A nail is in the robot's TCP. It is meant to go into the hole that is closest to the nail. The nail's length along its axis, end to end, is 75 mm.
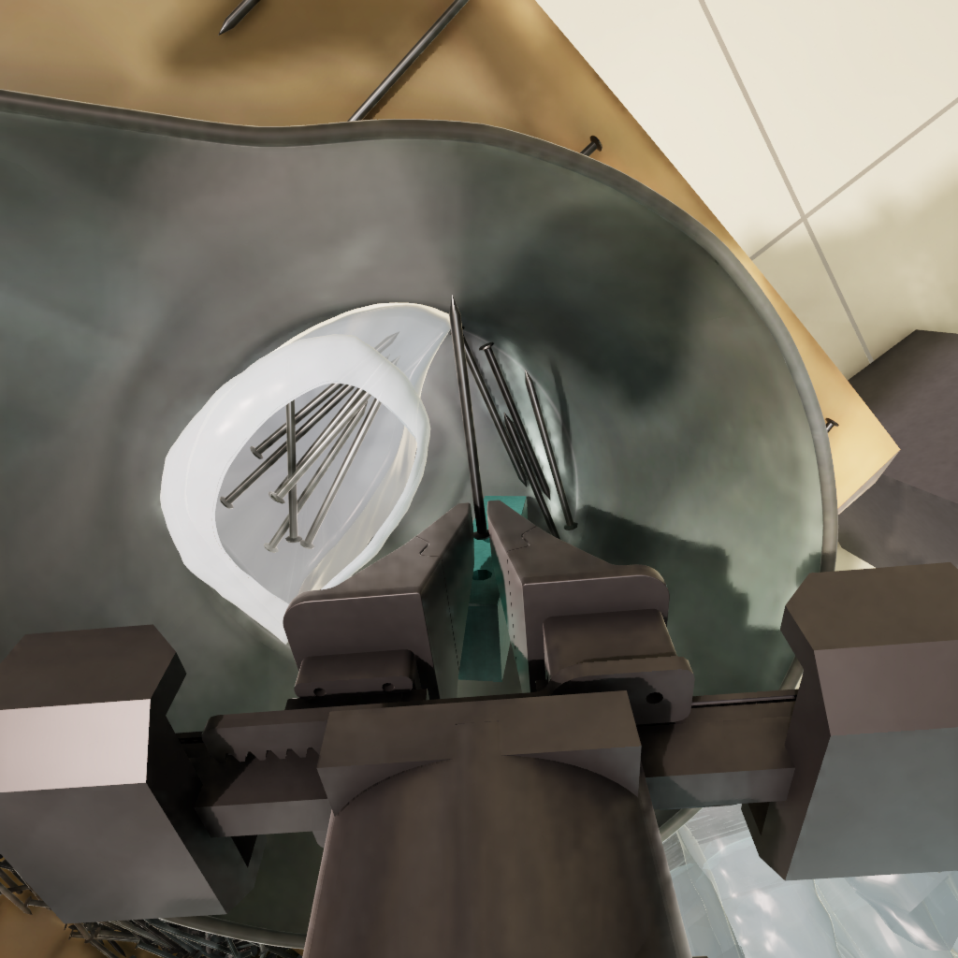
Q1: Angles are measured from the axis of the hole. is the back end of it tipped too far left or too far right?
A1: left

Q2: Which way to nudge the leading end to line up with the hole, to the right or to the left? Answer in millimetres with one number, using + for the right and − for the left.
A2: -2

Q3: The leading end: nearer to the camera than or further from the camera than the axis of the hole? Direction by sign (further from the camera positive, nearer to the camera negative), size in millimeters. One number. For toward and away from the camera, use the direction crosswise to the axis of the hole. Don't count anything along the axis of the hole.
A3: 2

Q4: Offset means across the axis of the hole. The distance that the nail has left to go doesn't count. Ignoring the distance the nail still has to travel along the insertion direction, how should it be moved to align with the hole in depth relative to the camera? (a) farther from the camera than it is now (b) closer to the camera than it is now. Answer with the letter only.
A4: b
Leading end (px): [482, 536]
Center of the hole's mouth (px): [480, 574]
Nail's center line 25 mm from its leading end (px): [473, 462]
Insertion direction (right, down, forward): [0.06, 0.95, 0.32]
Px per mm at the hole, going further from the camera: 1.4
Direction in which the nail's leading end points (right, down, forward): [0.12, 0.94, 0.33]
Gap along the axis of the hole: 13 mm
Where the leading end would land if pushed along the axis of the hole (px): [485, 572]
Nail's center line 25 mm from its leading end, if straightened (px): [478, 462]
